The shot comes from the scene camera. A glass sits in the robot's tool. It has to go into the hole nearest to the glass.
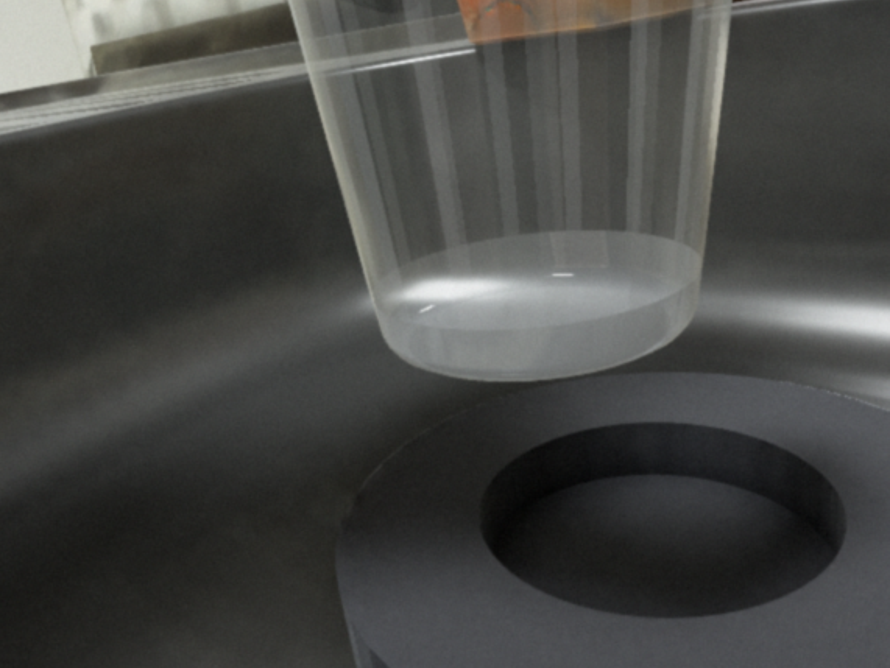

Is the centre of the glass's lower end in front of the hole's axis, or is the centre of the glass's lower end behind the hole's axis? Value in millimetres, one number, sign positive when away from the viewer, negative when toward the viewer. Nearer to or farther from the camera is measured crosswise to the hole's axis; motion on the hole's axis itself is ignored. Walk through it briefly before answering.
Lower end at (535,326), hole at (650,502)
Gap along the axis ≈ 29.9 mm
Pushed straight in, it lands at (548,452)
Its miss has a component of 53.7 px away from the viewer
Scale that way ≈ 2.52 px/mm
Offset = 53.7 / 2.52 = 21.3 mm
Final answer: +21.3
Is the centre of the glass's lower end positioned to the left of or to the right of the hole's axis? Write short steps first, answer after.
Lower end at (535,326), hole at (650,502)
Gap along the axis ≈ 29.9 mm
Pushed straight in, it lands at (548,452)
Its miss has a component of 97.8 px to the left
Scale that way ≈ 4.97 px/mm
Offset = 97.8 / 4.97 = 19.7 mm
Final answer: left
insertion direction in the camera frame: [0.16, 0.91, 0.38]
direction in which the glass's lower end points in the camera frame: [0.15, 0.92, 0.37]
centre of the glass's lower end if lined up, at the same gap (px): (643,359)
